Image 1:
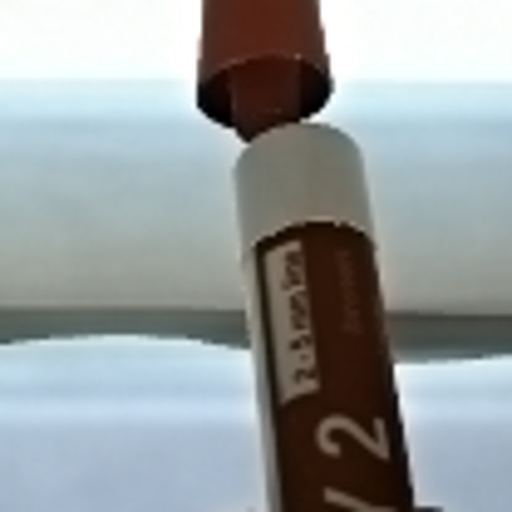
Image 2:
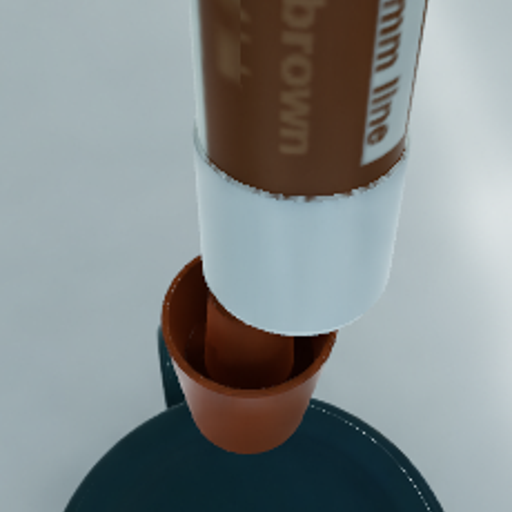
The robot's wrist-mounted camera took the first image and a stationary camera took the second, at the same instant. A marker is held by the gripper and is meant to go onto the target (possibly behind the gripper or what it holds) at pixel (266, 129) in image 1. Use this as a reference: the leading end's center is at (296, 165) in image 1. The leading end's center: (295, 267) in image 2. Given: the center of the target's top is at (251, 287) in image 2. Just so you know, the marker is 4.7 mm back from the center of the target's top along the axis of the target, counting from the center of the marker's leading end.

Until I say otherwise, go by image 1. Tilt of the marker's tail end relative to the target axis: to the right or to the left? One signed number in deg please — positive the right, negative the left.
3
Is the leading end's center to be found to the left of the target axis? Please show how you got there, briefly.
Leading end at (296, 165), target at (266, 129)
Gap along the axis ≈ 4.7 mm
Pushed straight on, it lands at (294, 134)
Its miss has a component of 27.8 px to the right
Scale that way ≈ 7.46 px/mm
Offset = 27.8 / 7.46 = 3.7 mm
=> No
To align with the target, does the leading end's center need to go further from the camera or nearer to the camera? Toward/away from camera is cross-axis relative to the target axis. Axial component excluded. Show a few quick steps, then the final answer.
Image 1: leading end at (296, 165), target at (266, 129)
Image 2: leading end at (295, 267), target at (251, 287)
Let g be the gap along the axis, d the offset away from image 1's camera, and s the offset to the right in image 1
s ≈ 3.7 mm
In image 1 it looks 5.1 mm out along the axis: 0.85 g + 0.52 d - 0.01 s = 5.1
In image 2 it looks 2.0 mm out along the axis: 0.51 g - 0.79 d + 0.34 s = 2.0
Solving: g = 4.7 mm, d = 2.1 mm
=> Nearer
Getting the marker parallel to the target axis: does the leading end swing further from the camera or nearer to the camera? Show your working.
If it were straight, the marker would be seen about 60° from end-on
It's seen about 49° from end-on
Its tail end leans 60 - 49 = 11° nearer to the camera, so its leading end points further from the camera
=> Nearer
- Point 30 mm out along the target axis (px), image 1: (277, 332)
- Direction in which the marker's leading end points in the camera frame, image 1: [-0.01, -0.87, 0.50]
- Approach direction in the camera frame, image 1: [0.00, -0.95, 0.32]
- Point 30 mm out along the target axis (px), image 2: (257, 69)
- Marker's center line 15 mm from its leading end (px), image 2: (302, 143)
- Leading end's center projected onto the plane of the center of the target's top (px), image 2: (293, 292)
